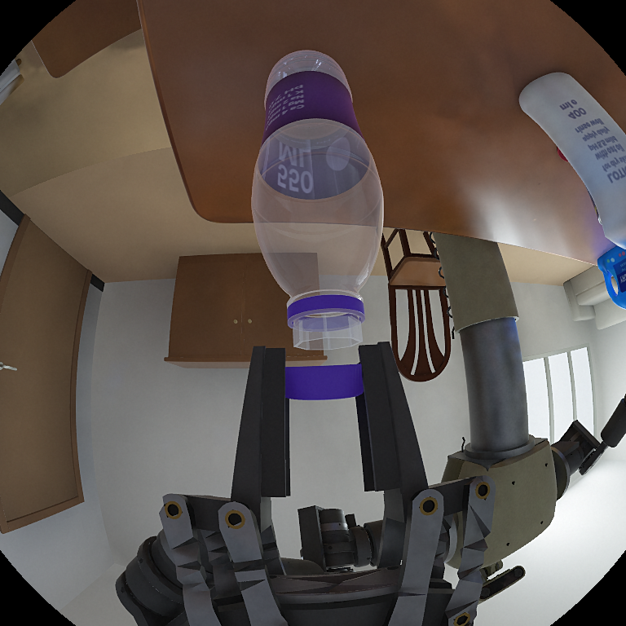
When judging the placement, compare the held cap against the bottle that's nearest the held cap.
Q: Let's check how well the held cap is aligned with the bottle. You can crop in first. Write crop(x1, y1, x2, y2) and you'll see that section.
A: crop(280, 290, 430, 440)
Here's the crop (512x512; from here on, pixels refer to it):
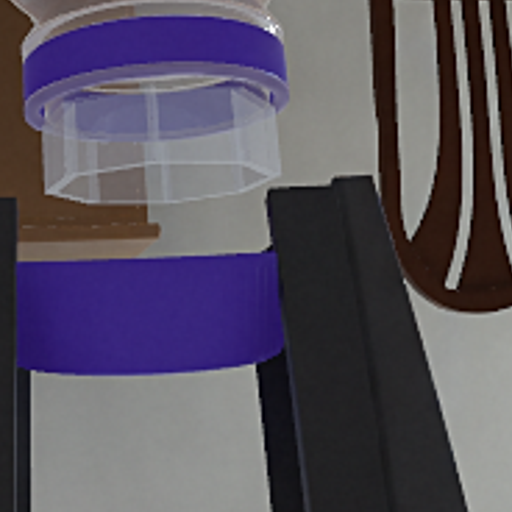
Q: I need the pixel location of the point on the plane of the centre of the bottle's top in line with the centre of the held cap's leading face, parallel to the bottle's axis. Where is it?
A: (138, 188)
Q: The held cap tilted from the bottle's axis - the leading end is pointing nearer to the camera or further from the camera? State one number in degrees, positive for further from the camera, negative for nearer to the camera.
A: -5.9
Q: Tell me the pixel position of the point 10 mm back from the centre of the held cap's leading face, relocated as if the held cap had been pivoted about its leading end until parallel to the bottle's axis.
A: (147, 344)
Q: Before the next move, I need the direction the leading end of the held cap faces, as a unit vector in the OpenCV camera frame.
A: [-0.03, -0.98, 0.20]
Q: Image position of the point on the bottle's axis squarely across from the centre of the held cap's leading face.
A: (166, 254)
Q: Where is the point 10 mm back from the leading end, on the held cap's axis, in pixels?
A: (145, 343)
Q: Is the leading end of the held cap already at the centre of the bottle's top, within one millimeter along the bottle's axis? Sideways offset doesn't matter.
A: No
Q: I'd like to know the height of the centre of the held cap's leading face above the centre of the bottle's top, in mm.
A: 8
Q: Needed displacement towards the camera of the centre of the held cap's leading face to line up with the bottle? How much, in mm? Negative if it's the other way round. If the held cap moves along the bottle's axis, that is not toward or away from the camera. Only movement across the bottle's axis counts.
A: 2
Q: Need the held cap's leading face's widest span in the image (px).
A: 283
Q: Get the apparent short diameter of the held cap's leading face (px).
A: 4
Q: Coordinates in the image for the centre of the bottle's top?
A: (162, 184)
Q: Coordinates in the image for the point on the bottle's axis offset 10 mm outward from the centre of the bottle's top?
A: (167, 271)
